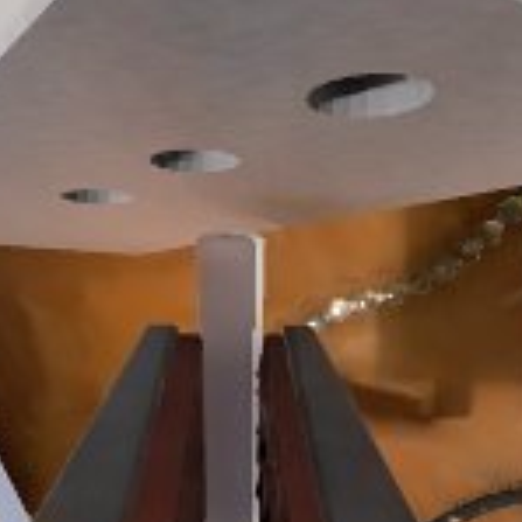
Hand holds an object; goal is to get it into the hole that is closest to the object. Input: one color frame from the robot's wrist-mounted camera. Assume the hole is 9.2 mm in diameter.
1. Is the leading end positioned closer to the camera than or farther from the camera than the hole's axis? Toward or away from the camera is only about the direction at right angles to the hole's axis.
Farther
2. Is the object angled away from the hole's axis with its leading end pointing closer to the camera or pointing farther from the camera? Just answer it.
Closer
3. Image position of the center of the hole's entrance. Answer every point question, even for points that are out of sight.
(195, 161)
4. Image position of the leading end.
(230, 235)
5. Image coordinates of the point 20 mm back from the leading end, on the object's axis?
(229, 410)
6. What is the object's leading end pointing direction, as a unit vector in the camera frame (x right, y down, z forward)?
[0.00, -0.95, -0.32]
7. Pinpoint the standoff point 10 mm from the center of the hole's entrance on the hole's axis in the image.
(195, 262)
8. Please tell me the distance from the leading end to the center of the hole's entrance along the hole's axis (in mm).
6.8
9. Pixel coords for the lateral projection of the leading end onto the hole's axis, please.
(195, 230)
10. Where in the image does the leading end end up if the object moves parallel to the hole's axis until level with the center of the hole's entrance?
(230, 169)
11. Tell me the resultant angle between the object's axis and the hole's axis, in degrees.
12
